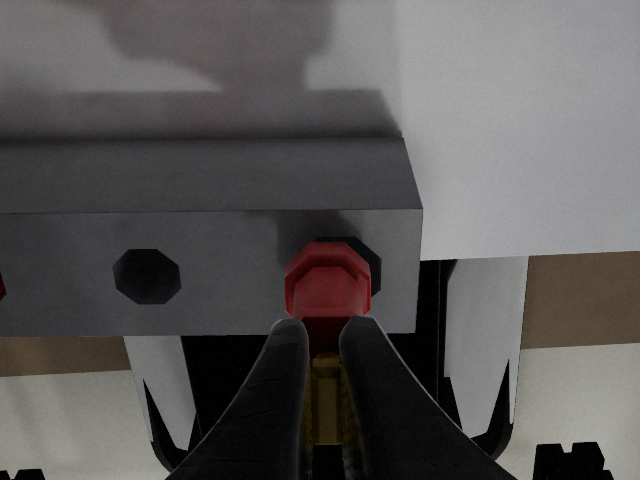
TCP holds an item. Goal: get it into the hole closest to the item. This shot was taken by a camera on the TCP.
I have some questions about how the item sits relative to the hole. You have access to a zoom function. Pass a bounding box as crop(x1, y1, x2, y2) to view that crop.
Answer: crop(200, 120, 560, 480)
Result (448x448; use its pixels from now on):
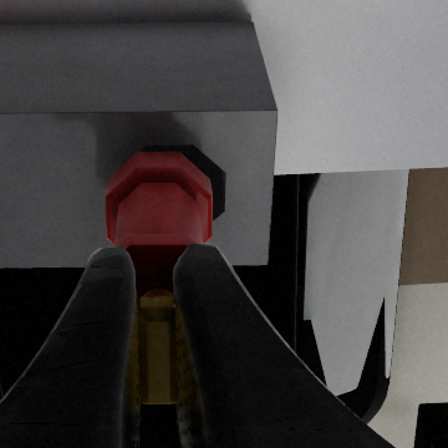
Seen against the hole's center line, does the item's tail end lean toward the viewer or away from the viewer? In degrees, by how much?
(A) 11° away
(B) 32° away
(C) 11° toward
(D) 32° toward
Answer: C
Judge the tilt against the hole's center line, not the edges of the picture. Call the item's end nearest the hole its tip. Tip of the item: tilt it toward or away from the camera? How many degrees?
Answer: Toward, 11°
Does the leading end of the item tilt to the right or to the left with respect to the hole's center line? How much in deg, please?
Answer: 0°
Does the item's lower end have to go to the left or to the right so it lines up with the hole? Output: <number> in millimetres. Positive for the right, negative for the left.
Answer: +2
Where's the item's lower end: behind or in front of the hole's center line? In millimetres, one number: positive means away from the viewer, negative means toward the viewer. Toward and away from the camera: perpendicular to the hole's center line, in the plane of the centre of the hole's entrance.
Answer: -3
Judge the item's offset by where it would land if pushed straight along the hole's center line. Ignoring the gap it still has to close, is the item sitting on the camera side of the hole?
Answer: Yes
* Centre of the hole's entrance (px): [170, 193]
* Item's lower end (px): [159, 197]
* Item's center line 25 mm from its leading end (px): [158, 257]
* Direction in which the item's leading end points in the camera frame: [0.01, -0.33, 0.94]
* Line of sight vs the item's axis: 23°
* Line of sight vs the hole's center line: 33°
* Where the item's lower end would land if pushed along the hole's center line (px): [158, 180]
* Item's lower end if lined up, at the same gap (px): [170, 210]
